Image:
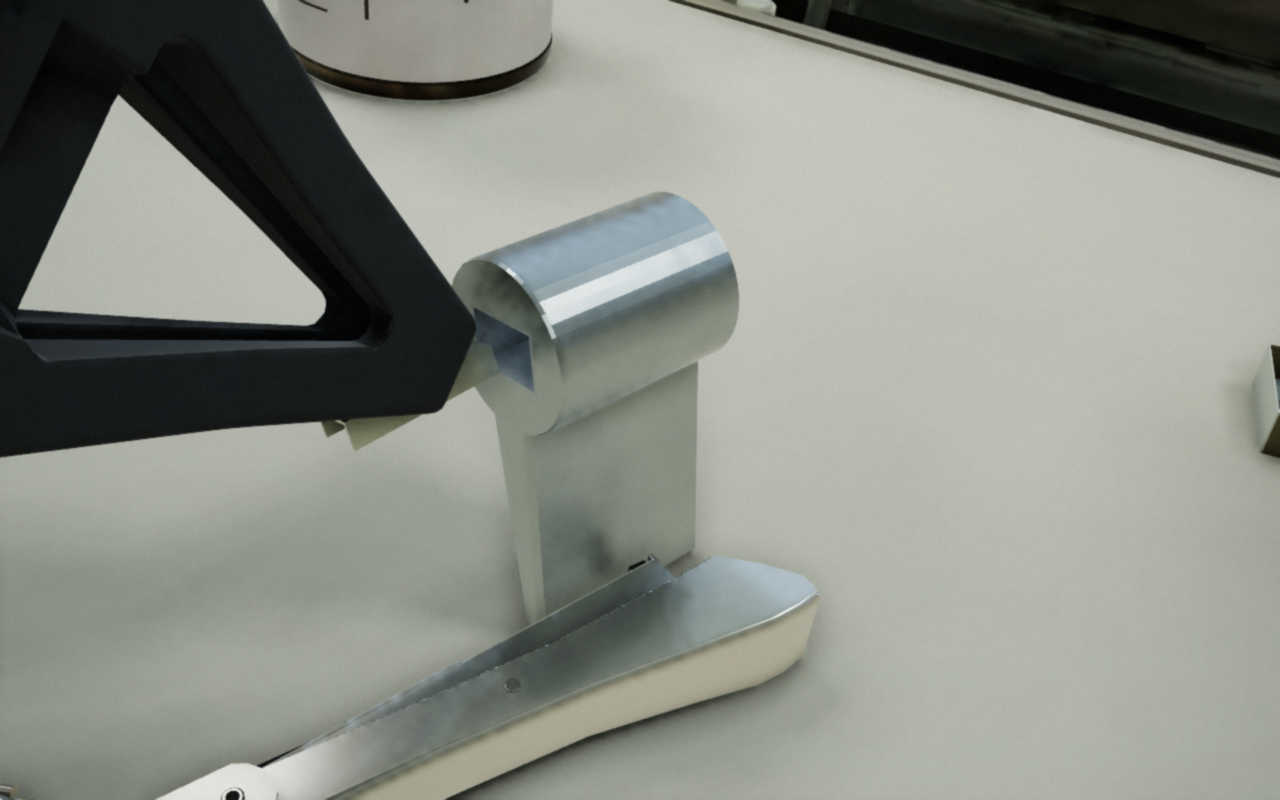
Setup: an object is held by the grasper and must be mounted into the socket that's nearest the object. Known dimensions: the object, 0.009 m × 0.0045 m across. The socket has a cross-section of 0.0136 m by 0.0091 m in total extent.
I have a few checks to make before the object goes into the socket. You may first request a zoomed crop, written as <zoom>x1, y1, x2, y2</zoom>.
<zoom>240, 200, 570, 530</zoom>
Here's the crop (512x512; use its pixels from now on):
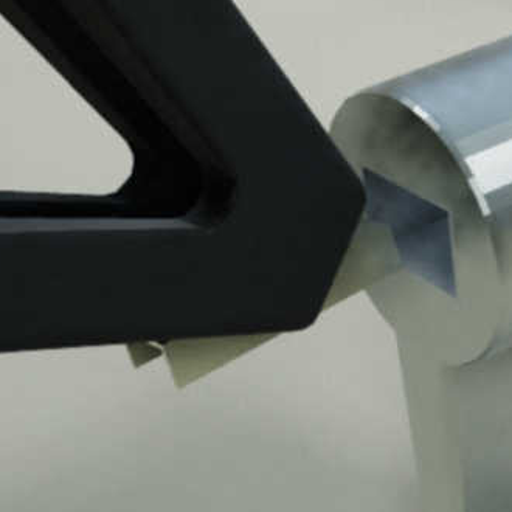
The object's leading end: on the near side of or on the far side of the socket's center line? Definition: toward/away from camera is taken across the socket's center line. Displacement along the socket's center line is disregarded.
Far side
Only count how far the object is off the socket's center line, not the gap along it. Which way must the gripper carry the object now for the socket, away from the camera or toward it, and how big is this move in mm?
Toward the camera, 4.3 mm.
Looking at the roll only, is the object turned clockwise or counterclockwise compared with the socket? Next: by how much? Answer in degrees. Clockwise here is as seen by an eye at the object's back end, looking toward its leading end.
Counterclockwise, 11 degrees
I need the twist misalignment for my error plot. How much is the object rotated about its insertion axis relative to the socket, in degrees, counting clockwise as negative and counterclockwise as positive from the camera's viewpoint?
11°
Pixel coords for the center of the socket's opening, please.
(408, 231)
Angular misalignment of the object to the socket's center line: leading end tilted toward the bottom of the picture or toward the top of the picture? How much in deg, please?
Up, 5 degrees
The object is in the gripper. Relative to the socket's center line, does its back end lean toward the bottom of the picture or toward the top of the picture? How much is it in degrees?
Down, 5 degrees
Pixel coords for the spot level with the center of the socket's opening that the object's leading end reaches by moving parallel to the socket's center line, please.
(385, 232)
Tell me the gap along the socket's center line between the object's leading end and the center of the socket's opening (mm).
1.8 mm
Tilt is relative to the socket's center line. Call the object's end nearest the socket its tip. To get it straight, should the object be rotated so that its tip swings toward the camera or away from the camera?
Away from the camera
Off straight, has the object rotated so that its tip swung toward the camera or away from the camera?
Toward the camera
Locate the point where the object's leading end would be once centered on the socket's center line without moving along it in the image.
(393, 237)
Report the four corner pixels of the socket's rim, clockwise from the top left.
(362, 166), (447, 211), (456, 297), (372, 249)
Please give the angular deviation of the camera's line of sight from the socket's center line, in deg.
61 degrees
